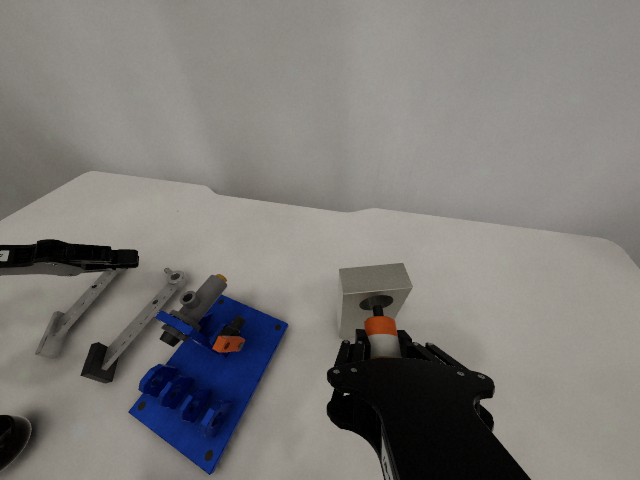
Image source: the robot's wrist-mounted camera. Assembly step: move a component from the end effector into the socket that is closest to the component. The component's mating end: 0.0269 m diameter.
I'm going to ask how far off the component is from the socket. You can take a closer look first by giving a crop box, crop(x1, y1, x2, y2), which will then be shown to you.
crop(330, 280, 430, 380)
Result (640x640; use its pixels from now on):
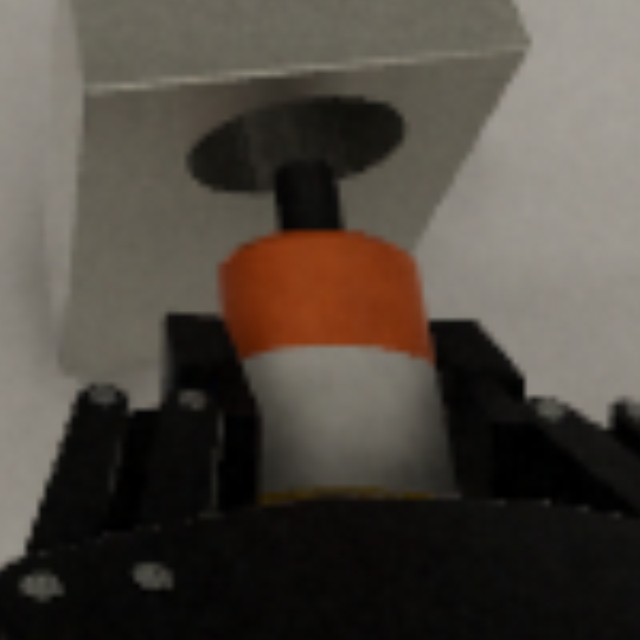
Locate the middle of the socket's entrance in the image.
[296, 148]
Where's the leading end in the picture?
[303, 170]
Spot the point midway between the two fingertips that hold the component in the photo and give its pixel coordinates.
[315, 370]
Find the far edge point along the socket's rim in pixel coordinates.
[307, 189]
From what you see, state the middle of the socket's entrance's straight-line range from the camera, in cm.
21.9 cm
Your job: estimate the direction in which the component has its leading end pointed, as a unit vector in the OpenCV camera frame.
[0.05, -0.77, 0.64]
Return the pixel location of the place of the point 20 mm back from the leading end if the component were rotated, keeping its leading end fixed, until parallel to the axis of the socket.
[342, 311]
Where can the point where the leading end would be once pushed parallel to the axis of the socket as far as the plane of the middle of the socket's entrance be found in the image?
[295, 140]
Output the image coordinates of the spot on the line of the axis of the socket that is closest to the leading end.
[304, 178]
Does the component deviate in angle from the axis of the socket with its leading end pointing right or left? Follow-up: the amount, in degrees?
8° right
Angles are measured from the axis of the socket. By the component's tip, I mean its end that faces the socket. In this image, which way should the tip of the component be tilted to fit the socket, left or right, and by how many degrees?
Left, 8 degrees
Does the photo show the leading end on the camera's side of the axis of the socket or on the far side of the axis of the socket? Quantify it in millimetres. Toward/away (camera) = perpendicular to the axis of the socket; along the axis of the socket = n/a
Hard to tell from this view: somewhere between 6 mm to the camera's side and 4 mm to the far side. I'd look again from closer, or from another side.
